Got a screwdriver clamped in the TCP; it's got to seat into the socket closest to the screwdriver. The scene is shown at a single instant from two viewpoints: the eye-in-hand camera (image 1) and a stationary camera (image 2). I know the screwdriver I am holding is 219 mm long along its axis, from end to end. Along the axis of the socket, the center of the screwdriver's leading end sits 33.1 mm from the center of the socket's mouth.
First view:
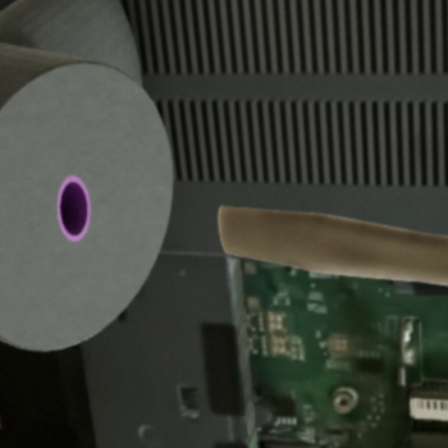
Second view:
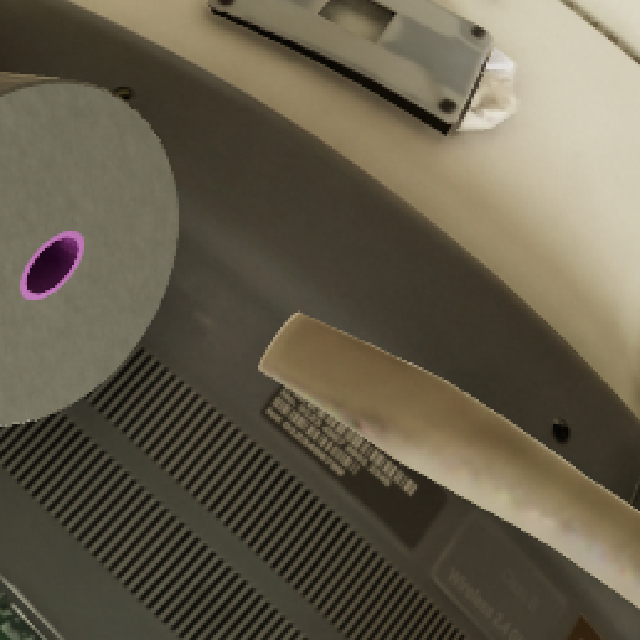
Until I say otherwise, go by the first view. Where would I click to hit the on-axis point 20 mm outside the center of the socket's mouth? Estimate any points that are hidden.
x=163, y=235

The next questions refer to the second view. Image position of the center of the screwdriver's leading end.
x=277, y=339

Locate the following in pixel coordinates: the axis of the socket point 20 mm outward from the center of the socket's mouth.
x=160, y=322

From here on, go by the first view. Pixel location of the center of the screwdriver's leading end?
x=222, y=229

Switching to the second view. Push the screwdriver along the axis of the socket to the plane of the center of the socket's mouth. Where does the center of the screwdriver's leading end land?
x=72, y=240

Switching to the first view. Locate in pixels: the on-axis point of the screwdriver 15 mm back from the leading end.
x=310, y=241

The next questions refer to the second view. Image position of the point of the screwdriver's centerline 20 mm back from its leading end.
x=456, y=437

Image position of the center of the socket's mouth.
x=53, y=265

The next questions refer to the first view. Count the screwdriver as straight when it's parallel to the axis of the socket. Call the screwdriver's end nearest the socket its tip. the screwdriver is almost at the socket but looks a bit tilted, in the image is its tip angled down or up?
its tip is angled down.

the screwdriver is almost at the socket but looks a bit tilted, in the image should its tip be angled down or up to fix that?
its tip should be angled up.

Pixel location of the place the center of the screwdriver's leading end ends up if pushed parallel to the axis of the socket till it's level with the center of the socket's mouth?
x=67, y=186

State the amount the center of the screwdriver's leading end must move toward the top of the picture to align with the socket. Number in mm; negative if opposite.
-3.2

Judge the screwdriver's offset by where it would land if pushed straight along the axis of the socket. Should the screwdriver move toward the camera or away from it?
away

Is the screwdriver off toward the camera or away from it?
toward

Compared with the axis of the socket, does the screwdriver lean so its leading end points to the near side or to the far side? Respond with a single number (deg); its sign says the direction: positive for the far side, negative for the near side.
-4

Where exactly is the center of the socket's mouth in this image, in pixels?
x=74, y=208

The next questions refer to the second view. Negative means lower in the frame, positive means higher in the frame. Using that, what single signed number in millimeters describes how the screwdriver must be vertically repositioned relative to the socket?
-4.1 mm

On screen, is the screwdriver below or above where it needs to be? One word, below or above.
above
